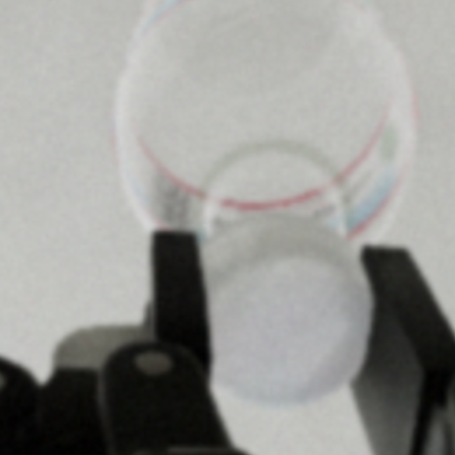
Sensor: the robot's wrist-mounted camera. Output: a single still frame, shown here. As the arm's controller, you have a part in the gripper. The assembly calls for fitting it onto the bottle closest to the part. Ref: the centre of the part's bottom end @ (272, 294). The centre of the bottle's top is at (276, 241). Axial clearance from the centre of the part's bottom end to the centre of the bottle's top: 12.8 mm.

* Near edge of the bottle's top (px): (269, 177)
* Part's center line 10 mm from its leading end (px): (280, 325)
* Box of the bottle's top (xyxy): [207, 177, 346, 303]
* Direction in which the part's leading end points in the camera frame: [0.03, -0.34, 0.94]
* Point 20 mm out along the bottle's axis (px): (283, 298)
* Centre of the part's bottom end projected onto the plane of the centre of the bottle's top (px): (268, 258)

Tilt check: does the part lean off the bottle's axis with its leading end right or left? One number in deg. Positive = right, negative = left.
-3

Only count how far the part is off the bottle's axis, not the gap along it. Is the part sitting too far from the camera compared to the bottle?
Yes

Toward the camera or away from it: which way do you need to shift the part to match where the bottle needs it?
Toward
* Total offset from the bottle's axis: 3.3 mm
